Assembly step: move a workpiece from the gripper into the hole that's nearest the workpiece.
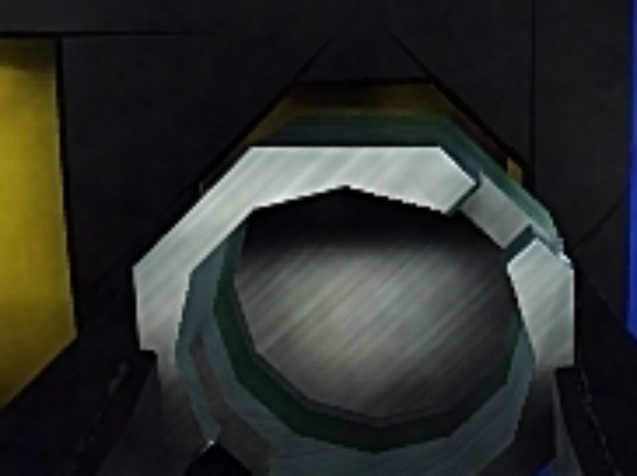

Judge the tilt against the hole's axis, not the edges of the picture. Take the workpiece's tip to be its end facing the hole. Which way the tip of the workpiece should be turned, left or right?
It should be turned to the left.
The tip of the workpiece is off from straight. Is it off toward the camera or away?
away
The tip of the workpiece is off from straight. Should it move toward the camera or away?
toward
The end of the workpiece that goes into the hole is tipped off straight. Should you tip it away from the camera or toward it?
toward
